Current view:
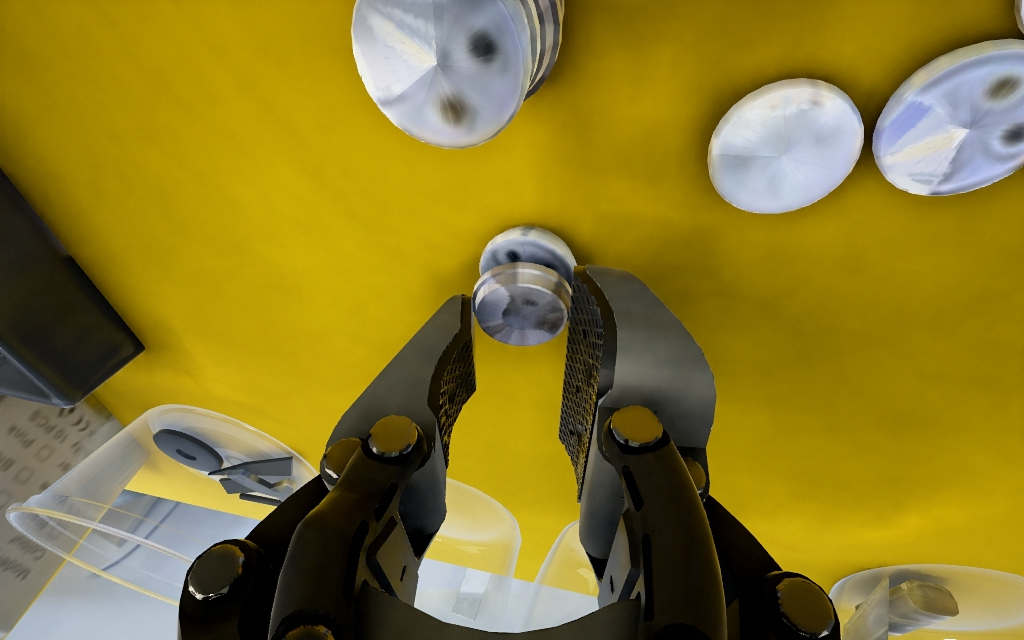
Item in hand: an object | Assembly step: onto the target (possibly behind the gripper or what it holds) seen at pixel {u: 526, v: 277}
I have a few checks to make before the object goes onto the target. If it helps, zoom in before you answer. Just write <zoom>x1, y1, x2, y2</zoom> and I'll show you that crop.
<zoom>390, 170, 590, 370</zoom>
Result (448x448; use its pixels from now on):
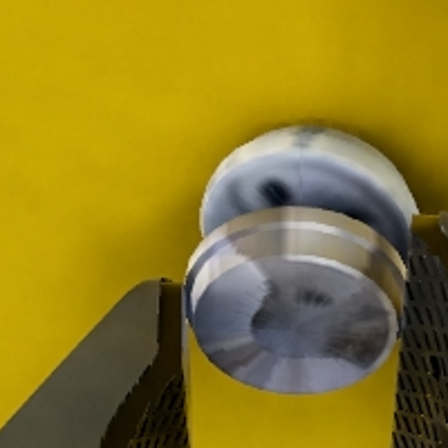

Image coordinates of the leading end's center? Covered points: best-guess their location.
x=296, y=288

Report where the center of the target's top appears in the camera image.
x=306, y=241

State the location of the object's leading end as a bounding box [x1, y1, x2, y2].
[185, 203, 409, 362]

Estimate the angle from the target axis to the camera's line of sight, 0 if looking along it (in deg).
42.0°

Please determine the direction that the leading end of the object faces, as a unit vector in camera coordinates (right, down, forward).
[0.05, -0.74, 0.68]

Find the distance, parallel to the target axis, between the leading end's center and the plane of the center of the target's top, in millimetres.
4 mm

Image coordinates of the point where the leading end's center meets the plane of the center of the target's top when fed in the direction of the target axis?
x=304, y=266

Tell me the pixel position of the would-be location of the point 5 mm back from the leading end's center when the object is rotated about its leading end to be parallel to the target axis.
x=287, y=317

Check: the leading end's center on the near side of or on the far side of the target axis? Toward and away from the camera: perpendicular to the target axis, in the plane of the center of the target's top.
Far side

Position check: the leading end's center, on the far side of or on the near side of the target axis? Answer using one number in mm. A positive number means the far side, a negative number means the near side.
4

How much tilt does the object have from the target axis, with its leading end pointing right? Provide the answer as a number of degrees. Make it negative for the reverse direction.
-10.5

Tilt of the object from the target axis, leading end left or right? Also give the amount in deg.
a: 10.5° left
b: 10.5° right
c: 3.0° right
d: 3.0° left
a

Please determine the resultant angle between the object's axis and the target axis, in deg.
10.5°
